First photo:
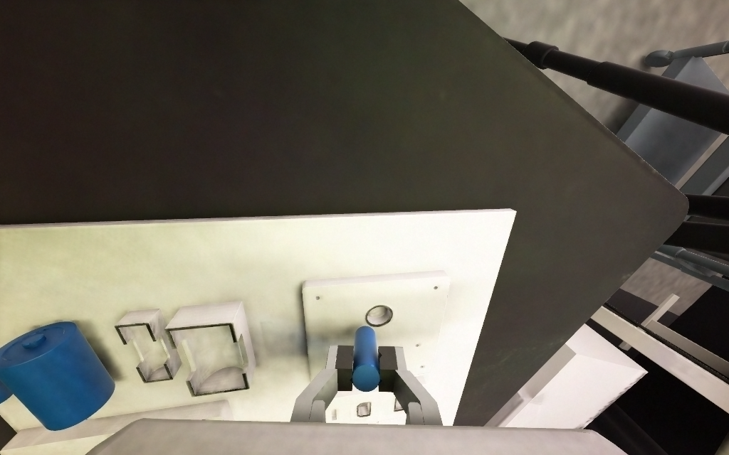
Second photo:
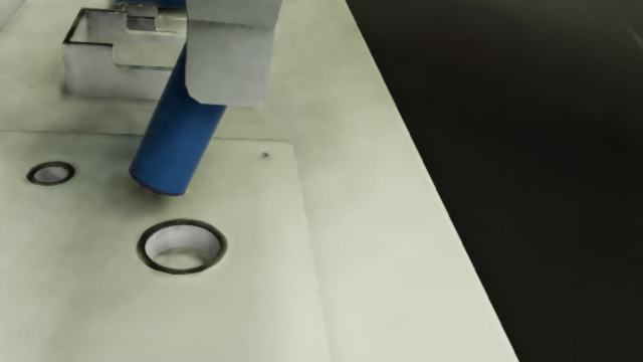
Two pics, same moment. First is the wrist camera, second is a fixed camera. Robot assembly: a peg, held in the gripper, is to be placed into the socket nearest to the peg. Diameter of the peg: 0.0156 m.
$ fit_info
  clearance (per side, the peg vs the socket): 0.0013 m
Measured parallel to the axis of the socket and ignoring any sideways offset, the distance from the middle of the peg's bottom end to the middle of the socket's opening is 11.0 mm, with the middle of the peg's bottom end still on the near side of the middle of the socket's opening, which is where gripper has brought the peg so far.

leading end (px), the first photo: (365, 336)
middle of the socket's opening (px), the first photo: (378, 316)
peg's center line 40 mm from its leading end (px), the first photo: (365, 368)
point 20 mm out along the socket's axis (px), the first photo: (385, 336)
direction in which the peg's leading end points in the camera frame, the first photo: [-0.01, -0.01, 1.00]
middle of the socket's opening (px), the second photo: (182, 244)
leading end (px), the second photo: (156, 180)
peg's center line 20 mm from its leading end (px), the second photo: (188, 113)
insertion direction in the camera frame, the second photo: [-0.11, 0.84, 0.54]
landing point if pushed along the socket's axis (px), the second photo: (157, 214)
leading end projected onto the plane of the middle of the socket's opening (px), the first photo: (362, 324)
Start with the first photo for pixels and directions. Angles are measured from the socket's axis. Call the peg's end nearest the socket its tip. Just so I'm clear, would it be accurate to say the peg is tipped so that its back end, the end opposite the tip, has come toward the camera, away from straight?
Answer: Yes
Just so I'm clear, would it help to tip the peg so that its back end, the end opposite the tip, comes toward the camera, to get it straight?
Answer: No
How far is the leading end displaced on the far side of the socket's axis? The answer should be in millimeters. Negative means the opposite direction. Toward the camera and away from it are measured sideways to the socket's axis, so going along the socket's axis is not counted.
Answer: +4.2
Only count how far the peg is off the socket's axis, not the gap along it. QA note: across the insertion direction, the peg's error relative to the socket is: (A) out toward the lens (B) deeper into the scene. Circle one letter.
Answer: B
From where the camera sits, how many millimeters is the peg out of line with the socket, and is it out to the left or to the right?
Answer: 13.9 mm, to the left
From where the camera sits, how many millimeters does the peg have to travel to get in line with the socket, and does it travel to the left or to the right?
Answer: 13.9 mm, to the right
